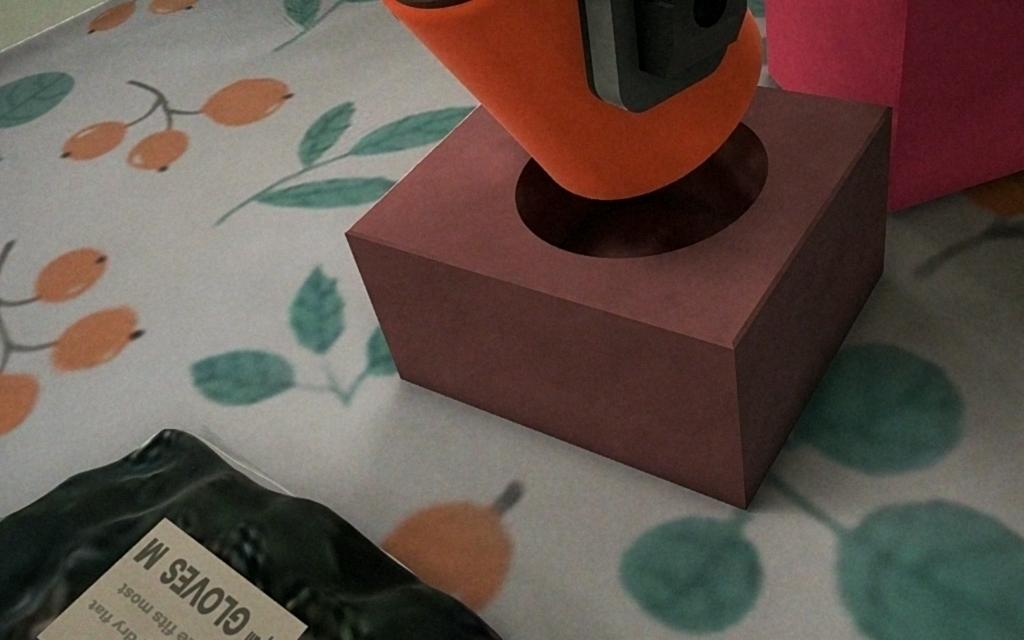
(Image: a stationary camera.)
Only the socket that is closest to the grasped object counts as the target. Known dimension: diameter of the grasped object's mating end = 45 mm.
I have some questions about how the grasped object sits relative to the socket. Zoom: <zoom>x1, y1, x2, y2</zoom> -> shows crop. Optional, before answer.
<zoom>410, 0, 950, 540</zoom>
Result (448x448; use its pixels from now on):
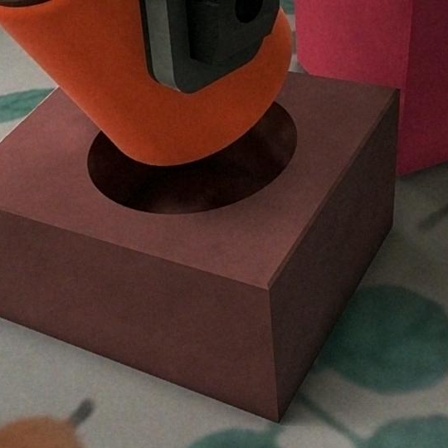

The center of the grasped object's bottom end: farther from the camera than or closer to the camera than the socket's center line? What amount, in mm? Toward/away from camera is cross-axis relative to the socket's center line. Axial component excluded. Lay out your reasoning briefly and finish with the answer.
Leading end at x=196, y=78, socket at x=189, y=144
Gap along the axis ≈ 10.2 mm
Pushed straight in, it lands at x=201, y=117
Its miss has a component of 25.3 px farther from the camera
Scale that way ≈ 2.62 px/mm
Offset = 25.3 / 2.62 = 9.7 mm
So: 9.7 mm farther

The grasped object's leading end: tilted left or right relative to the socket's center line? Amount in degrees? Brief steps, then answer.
Leading end at x=196, y=78
10 mm back along its center line: x=175, y=50
If it were straight, that would be at x=191, y=36
The difference has a component of 17.1 px left
At about 4.88 px/mm, that's 17.1 / 4.88 = 3.5 mm
Its back end leans asin(3.5 / 10) = 20° that way, so its leading end points right
So: 20° right

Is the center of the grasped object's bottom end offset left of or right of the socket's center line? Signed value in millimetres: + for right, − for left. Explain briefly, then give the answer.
Leading end at x=196, y=78, socket at x=189, y=144
Gap along the axis ≈ 10.2 mm
Pushed straight in, it lands at x=201, y=117
Its miss has a component of 14.8 px right
Scale that way ≈ 4.61 px/mm
Offset = 14.8 / 4.61 = 3.2 mm
So: +3.2

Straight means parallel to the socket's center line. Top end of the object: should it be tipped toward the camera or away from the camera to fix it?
away

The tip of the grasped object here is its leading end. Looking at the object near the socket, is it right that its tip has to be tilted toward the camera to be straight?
Yes
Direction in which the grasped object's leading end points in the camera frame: [0.52, 0.42, 0.74]
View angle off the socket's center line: 54°
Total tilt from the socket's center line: 26°
